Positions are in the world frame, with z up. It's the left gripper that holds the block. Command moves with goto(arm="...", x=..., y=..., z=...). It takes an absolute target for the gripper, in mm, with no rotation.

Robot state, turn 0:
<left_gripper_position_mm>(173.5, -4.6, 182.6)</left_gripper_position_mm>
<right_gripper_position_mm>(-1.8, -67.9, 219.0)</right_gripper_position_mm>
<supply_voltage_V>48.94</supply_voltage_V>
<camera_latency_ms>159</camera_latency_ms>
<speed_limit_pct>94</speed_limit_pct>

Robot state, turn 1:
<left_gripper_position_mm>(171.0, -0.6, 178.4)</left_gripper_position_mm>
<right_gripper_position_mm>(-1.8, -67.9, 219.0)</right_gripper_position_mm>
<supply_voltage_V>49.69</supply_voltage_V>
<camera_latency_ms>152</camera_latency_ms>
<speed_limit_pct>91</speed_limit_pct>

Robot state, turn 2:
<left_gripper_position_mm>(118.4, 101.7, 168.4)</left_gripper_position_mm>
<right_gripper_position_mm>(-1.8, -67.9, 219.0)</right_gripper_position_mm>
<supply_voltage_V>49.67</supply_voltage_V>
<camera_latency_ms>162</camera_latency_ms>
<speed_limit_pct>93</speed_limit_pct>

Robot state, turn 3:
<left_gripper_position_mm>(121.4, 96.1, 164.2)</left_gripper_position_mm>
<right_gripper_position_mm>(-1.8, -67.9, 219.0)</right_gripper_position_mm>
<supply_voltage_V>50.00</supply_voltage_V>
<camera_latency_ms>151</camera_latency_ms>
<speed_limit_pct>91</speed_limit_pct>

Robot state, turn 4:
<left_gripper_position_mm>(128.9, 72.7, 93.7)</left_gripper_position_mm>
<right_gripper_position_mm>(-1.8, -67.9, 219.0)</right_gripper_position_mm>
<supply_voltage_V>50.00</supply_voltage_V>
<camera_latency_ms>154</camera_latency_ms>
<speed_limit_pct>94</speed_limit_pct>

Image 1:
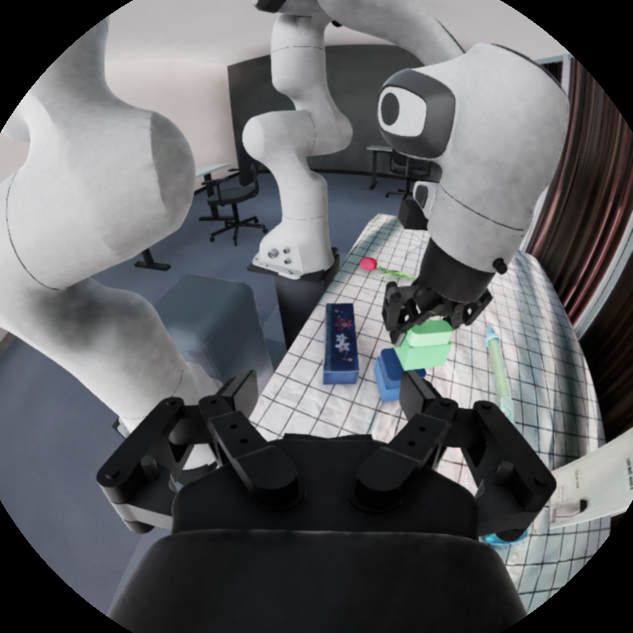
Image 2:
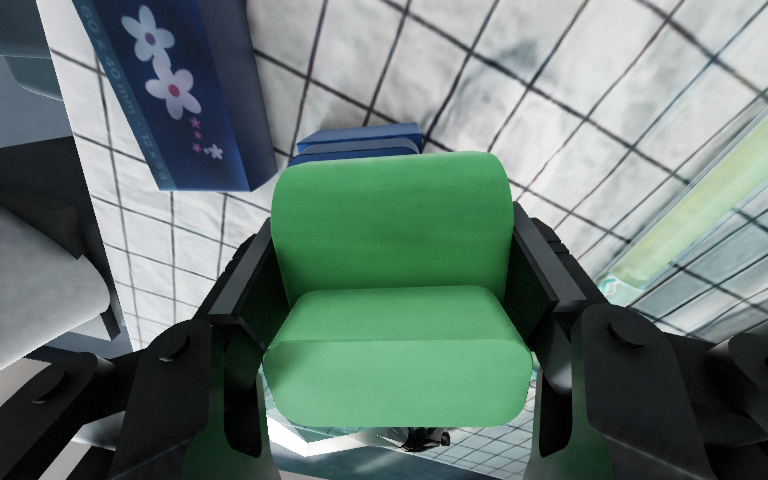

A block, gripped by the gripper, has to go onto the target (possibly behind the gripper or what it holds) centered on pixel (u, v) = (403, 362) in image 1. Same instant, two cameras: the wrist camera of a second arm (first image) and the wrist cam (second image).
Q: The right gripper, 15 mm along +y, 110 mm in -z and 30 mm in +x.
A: goto(arm="right", x=28.2, y=-52.9, z=109.0)
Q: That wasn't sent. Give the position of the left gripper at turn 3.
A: (121.4, 96.1, 164.2)
